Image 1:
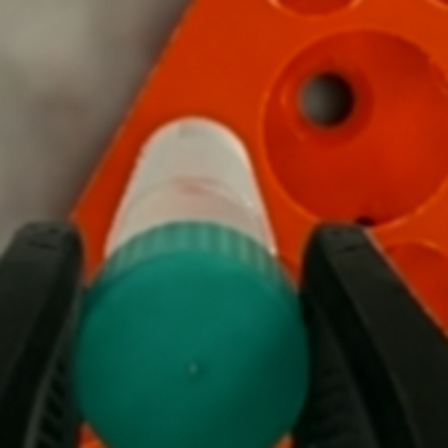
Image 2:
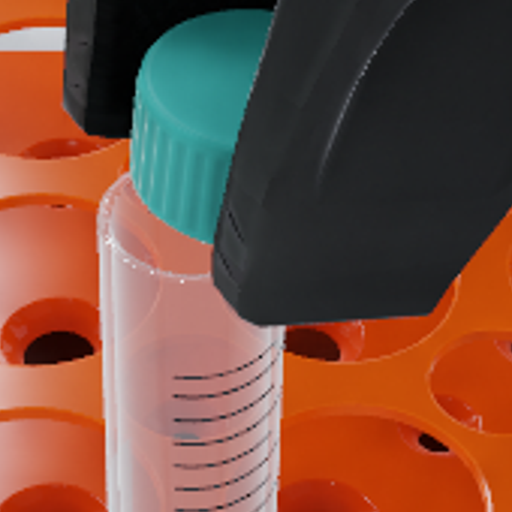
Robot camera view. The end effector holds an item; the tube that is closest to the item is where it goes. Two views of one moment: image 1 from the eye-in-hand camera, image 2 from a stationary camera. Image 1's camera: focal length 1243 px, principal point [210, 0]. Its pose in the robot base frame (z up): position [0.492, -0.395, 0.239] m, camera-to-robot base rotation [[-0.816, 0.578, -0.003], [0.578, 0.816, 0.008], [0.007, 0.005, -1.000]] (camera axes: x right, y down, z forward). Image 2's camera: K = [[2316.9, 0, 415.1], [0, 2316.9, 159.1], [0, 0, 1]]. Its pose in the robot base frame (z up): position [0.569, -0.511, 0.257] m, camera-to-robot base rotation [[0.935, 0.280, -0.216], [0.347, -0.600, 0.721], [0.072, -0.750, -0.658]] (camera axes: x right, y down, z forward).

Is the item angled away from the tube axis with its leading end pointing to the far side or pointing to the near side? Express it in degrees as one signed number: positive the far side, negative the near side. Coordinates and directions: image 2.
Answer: -2
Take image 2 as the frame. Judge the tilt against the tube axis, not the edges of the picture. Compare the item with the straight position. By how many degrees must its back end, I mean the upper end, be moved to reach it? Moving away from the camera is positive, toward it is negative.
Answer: -2°
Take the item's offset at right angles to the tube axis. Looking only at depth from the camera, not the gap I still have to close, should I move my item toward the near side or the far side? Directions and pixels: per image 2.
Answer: Toward the near side.
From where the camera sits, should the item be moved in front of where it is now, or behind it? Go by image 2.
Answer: in front
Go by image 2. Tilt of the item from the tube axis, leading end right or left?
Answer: left
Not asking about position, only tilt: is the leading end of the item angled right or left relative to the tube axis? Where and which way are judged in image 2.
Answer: left
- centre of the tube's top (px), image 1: [190, 262]
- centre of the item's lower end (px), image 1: [191, 329]
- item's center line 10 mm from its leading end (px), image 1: [190, 368]
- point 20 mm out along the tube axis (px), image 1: [188, 315]
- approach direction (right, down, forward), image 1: [-0.01, 0.00, 1.00]
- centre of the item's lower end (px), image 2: [251, 173]
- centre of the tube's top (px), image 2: [193, 216]
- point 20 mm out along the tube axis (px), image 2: [195, 37]
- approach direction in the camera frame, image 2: [-0.07, 0.75, 0.66]
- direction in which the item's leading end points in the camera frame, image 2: [-0.13, 0.77, 0.62]
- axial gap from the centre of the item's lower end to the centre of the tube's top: 2.4 mm
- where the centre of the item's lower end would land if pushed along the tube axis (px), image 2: [251, 193]
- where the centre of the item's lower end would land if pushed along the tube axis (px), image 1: [191, 323]
